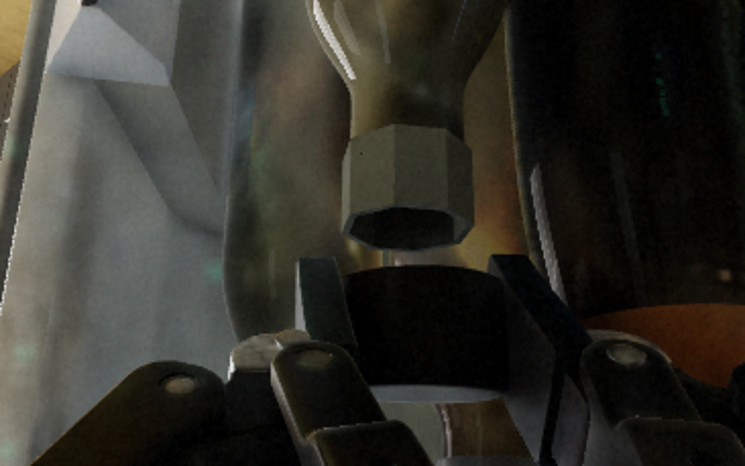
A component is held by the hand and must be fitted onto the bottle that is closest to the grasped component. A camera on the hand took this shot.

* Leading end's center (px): [418, 284]
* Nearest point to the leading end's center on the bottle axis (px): [406, 291]
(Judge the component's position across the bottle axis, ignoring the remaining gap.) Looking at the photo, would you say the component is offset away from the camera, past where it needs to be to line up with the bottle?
No
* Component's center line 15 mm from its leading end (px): [420, 366]
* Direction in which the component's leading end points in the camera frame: [0.03, -0.95, 0.30]
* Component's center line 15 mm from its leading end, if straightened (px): [419, 365]
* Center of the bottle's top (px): [405, 230]
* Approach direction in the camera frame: [0.06, -0.92, 0.39]
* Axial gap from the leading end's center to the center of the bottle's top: 12 mm
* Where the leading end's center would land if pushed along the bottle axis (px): [417, 221]
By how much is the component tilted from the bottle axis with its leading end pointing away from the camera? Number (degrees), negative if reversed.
-6
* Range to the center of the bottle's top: 17.5 cm
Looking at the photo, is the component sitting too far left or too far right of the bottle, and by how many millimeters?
Too far right, 2 mm
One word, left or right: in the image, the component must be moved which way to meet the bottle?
left
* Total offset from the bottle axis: 5 mm
